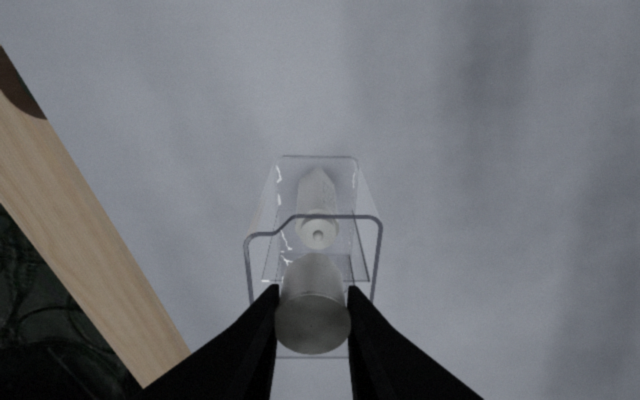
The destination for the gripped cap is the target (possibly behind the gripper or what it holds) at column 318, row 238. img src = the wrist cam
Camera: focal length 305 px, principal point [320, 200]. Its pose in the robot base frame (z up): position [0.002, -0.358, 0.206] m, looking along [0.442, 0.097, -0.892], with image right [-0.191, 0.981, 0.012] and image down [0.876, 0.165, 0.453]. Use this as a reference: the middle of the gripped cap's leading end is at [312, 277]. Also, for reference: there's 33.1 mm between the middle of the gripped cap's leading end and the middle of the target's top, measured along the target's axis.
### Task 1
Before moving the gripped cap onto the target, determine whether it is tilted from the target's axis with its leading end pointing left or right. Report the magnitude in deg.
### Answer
0°
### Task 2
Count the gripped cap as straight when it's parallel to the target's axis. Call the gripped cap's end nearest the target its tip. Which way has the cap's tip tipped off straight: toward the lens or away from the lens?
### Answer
Away from the lens, by 4°.
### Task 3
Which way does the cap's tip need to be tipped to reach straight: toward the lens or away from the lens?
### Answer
Toward the lens, by 4°.
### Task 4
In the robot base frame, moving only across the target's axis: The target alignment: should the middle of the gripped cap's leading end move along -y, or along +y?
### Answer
+y
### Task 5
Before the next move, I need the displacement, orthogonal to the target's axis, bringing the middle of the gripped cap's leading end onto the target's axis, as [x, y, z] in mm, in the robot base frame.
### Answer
[2.8, 2.9, 0.0]
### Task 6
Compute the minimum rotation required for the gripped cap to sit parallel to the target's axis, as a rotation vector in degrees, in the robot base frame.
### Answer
[-1, 4, 0]
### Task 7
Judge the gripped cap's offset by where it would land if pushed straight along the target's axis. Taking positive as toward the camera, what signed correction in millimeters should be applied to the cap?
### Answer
-3.3 mm
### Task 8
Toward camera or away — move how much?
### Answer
3.3 mm away from the camera.
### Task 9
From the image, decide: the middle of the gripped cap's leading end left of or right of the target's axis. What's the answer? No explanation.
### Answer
left
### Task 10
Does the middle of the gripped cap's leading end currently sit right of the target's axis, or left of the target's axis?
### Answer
left
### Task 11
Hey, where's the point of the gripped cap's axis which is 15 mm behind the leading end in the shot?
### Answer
[312, 302]
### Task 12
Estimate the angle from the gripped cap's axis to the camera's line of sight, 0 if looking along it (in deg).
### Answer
37
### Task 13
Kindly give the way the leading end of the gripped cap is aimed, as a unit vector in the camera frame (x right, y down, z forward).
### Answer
[-0.01, -0.39, 0.92]
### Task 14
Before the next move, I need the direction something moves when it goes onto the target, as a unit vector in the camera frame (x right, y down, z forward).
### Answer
[-0.01, -0.45, 0.89]
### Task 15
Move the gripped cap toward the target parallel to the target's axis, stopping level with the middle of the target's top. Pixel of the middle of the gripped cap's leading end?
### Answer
[313, 233]
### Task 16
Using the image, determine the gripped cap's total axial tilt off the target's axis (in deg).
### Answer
4
